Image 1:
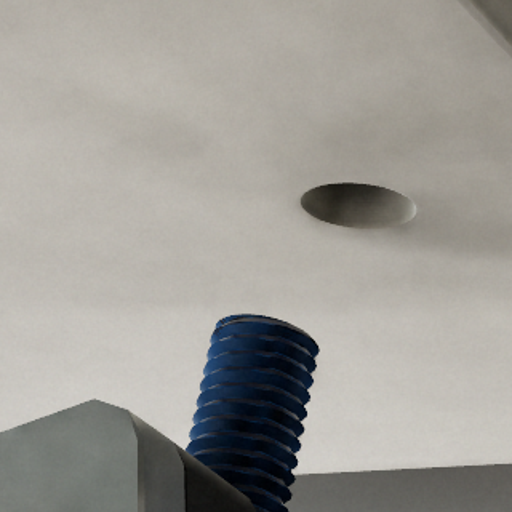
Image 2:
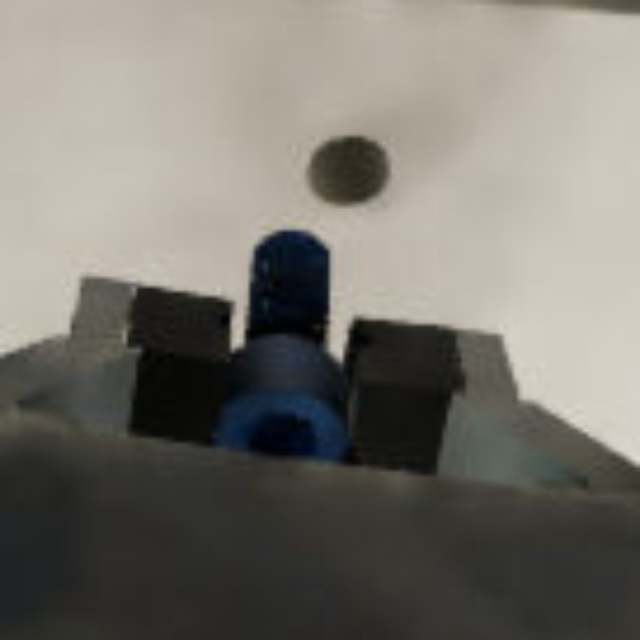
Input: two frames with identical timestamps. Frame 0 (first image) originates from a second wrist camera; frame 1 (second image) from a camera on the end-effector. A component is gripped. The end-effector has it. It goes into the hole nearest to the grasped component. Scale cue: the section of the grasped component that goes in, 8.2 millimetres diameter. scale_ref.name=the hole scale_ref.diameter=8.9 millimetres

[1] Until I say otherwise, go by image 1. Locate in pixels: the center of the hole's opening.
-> [358, 208]
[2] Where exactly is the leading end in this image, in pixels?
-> [266, 335]
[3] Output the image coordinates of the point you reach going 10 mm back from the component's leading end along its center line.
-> [240, 459]
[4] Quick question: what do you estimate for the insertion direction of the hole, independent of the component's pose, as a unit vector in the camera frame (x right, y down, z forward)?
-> [0.09, -0.92, 0.38]
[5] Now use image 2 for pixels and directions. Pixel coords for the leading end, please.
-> [291, 257]
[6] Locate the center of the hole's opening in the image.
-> [348, 172]
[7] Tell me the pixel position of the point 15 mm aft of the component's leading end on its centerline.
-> [284, 349]
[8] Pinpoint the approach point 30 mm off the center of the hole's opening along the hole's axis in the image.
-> [383, 346]
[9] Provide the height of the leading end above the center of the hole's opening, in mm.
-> 13 mm
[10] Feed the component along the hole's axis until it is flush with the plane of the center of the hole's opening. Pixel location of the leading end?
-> [281, 186]
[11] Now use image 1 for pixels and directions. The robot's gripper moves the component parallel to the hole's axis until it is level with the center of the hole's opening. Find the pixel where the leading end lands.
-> [283, 178]
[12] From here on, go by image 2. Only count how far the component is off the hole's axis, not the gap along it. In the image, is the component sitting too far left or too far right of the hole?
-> Left
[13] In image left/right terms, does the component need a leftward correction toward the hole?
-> No
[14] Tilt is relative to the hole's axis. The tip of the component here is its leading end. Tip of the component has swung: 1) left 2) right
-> 2
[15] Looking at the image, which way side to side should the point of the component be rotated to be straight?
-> Left
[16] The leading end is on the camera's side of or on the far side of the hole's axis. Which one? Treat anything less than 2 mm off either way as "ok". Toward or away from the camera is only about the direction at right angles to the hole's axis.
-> ok
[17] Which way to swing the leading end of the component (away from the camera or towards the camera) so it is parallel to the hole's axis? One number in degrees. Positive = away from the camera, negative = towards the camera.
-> -1.2
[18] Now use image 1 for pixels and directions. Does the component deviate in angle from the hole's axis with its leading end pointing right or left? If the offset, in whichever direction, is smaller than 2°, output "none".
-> right
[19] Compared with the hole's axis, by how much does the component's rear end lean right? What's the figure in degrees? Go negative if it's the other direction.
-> -4.9
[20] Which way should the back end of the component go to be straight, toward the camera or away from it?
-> Away from the camera, by 5.8°.
